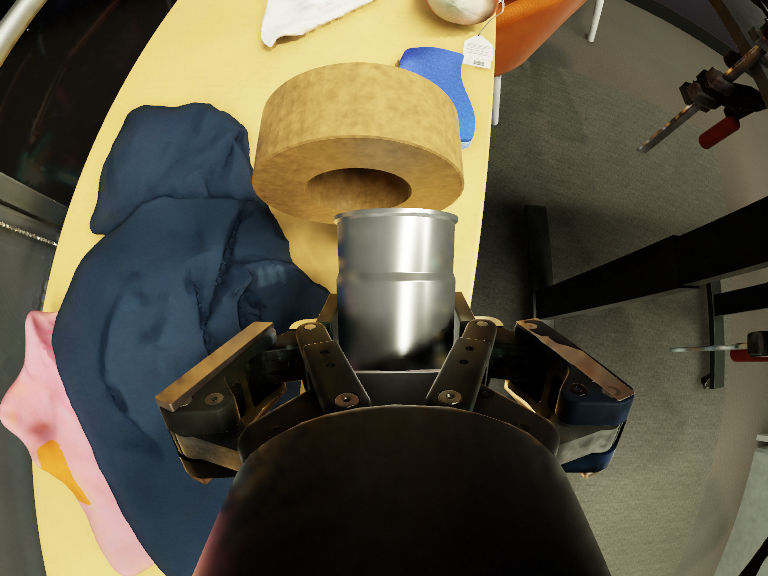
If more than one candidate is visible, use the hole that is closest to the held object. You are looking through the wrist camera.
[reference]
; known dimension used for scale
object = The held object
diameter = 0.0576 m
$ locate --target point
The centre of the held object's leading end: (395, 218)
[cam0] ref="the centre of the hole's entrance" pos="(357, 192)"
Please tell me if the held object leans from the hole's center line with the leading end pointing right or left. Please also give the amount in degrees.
0°
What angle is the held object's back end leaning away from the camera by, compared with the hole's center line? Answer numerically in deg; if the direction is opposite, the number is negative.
12
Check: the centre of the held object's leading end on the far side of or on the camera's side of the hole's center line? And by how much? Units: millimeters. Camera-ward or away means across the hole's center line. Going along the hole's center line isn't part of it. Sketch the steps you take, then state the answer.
Leading end at (395, 218), hole at (357, 192)
Gap along the axis ≈ 23.2 mm
Pushed straight in, it lands at (395, 173)
Its miss has a component of 19.0 px towards the camera
Scale that way ≈ 0.82 px/mm
Offset = 19.0 / 0.82 = 23.2 mm
Answer: 23.2 mm to the camera's side
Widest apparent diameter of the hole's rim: 108 px
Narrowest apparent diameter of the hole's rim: 44 px
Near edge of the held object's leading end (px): (400, 207)
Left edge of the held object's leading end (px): (333, 218)
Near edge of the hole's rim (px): (355, 167)
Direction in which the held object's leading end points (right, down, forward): [0.00, -1.00, -0.05]
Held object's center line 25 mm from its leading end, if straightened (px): (396, 270)
